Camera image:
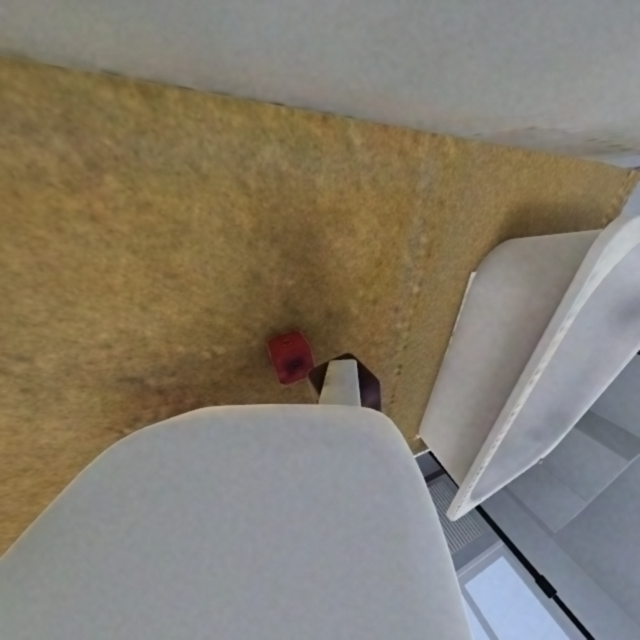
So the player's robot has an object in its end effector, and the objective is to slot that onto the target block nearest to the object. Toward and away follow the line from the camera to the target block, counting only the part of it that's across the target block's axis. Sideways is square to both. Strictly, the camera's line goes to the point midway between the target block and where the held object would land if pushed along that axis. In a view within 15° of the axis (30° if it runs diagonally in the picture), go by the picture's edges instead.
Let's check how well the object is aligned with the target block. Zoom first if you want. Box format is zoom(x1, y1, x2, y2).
zoom(260, 310, 400, 450)
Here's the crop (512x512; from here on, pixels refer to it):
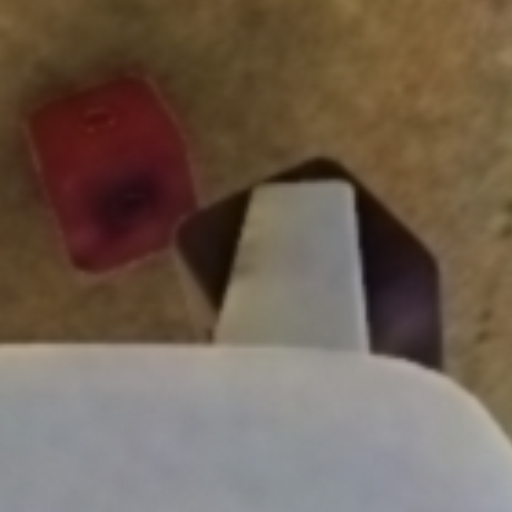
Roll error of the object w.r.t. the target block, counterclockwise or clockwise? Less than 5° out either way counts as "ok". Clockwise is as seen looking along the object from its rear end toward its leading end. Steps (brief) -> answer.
Across its leading end, its midline runs from (182, 285) to (334, 211)
Matched to the target block, that would run from (181, 284) to (335, 212)
So it's rolled about 1° counterclockwise
Final answer: ok
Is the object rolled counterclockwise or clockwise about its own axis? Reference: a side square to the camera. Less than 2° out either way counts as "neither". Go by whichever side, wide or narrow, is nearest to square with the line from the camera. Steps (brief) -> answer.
Across its leading end, its midline runs from (182, 285) to (334, 211)
Square to the camera, that would run from (191, 303) to (328, 192)
So it's rolled about 19° clockwise
Final answer: clockwise
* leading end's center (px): (260, 247)
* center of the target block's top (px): (131, 211)
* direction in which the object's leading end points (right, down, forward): [-0.42, -0.40, 0.82]
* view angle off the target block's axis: 41°
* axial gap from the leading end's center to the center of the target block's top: 31.2 mm
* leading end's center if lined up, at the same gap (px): (175, 306)
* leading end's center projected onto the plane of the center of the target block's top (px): (205, 161)
